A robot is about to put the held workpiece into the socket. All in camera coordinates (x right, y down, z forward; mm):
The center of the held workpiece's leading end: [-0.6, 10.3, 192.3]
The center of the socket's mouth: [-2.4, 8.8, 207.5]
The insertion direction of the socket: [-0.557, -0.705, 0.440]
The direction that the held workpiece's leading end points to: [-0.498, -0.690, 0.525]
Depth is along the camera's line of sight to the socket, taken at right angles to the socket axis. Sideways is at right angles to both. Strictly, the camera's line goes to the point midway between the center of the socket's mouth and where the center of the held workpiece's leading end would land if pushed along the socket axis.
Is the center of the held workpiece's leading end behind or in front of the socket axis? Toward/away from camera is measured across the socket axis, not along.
In front

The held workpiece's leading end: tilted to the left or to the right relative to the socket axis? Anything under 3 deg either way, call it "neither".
neither

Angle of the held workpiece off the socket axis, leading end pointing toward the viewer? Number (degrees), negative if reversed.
-6
